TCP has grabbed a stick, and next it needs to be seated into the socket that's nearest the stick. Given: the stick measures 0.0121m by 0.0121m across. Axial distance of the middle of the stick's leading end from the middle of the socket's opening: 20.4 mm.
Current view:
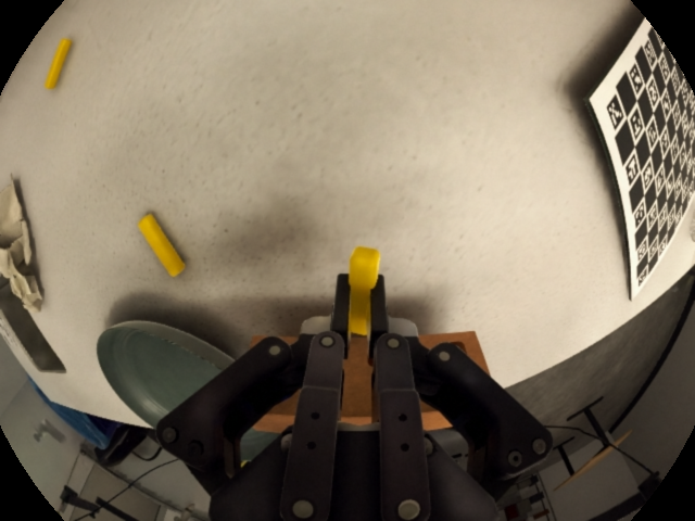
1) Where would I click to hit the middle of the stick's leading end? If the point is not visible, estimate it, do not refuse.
(360, 327)
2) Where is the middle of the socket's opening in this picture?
(379, 356)
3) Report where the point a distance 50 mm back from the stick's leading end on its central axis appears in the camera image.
(364, 257)
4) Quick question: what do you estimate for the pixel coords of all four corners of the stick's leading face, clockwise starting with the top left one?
(353, 317), (372, 322), (367, 337), (347, 332)
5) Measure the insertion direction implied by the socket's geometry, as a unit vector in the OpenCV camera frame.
[0.00, 0.78, 0.63]
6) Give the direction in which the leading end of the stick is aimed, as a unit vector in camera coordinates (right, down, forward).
[-0.01, 0.78, 0.63]
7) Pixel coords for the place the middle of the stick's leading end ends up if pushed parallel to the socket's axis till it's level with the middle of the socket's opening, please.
(358, 346)
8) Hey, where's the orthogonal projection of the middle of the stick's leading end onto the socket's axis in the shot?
(382, 337)
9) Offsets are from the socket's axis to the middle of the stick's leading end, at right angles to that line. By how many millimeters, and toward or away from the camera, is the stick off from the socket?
5 mm away from the camera.
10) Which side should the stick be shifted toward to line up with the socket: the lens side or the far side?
the lens side
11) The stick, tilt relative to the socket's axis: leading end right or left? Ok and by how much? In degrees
Left, 1°
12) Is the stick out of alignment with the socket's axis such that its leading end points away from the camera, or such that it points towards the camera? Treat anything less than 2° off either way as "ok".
ok
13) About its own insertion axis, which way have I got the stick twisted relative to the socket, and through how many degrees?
Clockwise, through 17 degrees.
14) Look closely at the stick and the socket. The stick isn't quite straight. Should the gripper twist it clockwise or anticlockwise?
anticlockwise
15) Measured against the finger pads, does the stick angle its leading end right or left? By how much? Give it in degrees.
0°
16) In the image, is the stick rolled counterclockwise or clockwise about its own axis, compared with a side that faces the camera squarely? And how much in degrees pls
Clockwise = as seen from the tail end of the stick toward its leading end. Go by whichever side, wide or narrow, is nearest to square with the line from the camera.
Clockwise, 11°
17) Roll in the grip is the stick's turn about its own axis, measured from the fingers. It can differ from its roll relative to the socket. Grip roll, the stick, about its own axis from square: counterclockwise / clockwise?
Clockwise
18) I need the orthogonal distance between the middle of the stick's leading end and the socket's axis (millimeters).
14 mm
